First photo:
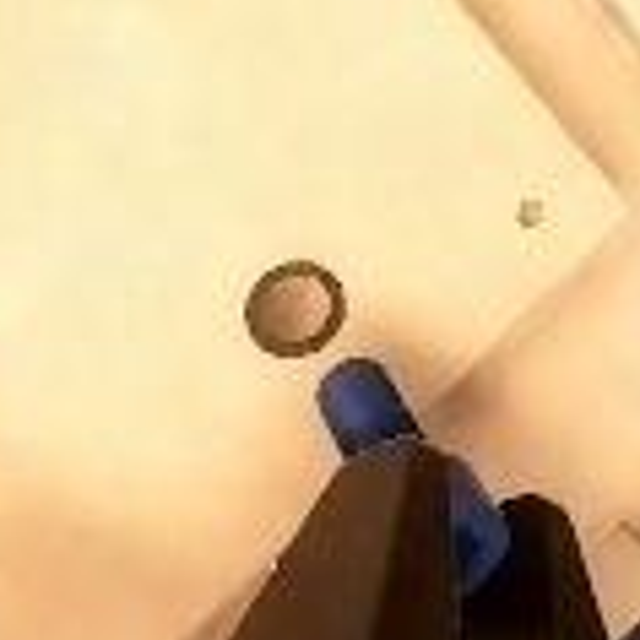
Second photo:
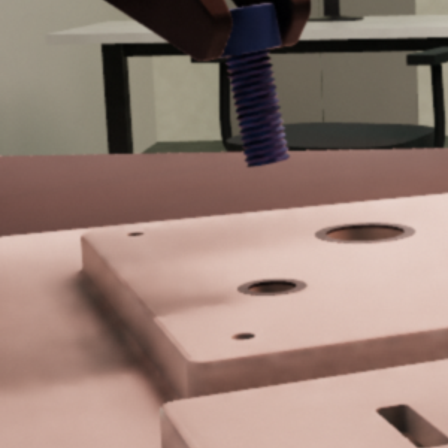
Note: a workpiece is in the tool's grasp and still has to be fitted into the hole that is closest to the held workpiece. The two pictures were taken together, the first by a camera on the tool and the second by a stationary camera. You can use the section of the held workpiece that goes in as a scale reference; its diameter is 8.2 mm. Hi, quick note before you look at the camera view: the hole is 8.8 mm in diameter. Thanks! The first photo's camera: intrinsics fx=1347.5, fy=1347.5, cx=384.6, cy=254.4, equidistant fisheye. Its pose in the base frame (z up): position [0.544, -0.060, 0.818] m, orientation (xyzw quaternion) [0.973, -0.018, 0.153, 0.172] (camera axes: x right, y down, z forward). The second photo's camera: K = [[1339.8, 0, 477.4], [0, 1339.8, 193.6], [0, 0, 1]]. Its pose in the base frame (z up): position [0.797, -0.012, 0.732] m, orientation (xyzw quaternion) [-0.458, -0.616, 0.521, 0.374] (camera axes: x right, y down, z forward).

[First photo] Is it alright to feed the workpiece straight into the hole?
Not yet. Tilt the workpiece's tail end 9° up in the image, pivoting on its leading end. Then push it straight in.
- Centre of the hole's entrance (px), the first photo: (295, 310)
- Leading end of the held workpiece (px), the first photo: (351, 388)
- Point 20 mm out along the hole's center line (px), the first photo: (341, 379)
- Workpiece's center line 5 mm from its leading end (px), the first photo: (365, 415)
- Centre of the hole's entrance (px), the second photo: (272, 286)
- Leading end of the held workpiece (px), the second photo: (268, 162)
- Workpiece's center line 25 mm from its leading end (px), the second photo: (240, 24)
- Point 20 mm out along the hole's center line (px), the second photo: (267, 179)
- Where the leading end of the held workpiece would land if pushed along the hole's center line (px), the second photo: (273, 287)
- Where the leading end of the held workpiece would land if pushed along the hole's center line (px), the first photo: (296, 307)
